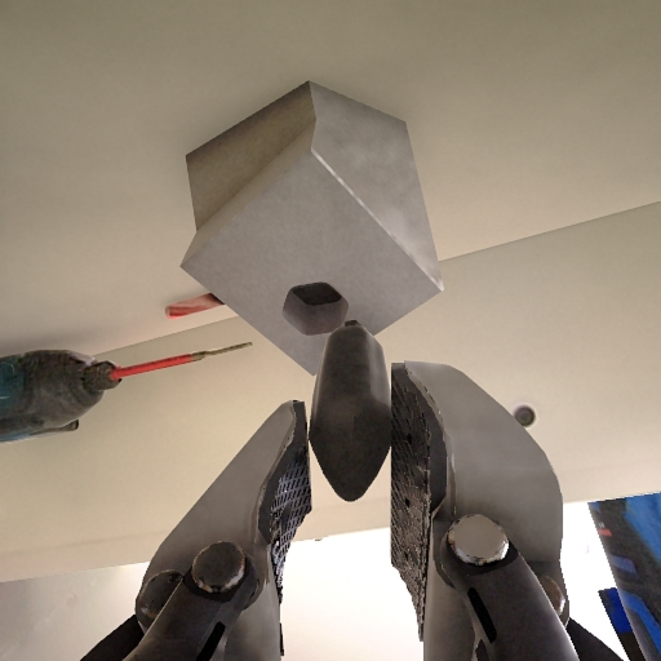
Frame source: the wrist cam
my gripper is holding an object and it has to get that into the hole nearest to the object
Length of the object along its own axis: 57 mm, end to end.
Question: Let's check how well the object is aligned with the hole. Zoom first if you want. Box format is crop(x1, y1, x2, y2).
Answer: crop(200, 210, 510, 520)
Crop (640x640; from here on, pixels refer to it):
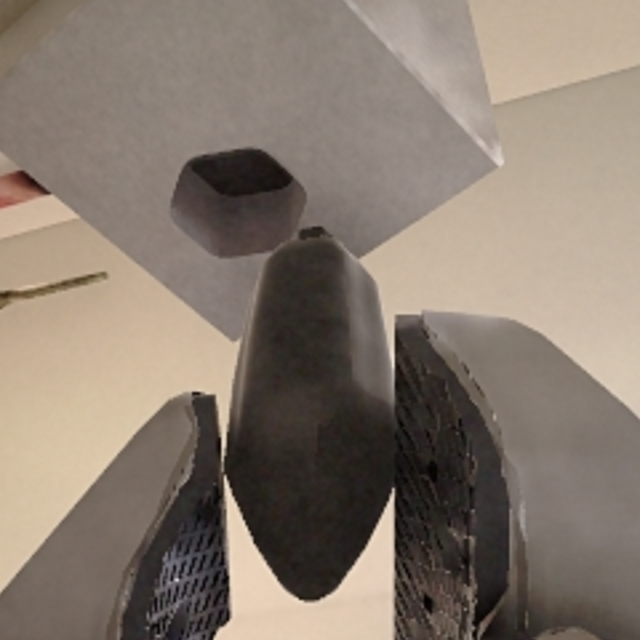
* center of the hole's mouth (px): [237, 204]
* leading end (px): [314, 242]
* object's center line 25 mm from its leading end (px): [312, 367]
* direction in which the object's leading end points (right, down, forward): [0.04, -0.60, 0.80]
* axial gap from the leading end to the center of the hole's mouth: 4.3 mm
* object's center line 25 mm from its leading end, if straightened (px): [311, 369]
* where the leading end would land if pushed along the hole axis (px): [314, 223]
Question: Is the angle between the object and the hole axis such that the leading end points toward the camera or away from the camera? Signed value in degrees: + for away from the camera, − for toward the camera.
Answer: +0.9
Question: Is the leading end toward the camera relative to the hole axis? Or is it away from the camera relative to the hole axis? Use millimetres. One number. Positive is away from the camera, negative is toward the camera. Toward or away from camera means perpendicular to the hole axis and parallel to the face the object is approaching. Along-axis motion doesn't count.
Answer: +2.3
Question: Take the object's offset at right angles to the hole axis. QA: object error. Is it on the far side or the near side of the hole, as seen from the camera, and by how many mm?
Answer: Far side, 2.3 mm
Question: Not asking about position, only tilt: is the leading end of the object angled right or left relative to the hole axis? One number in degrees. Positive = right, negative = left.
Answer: -0.3
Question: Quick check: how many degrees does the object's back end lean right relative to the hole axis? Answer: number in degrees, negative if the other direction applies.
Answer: +0.3
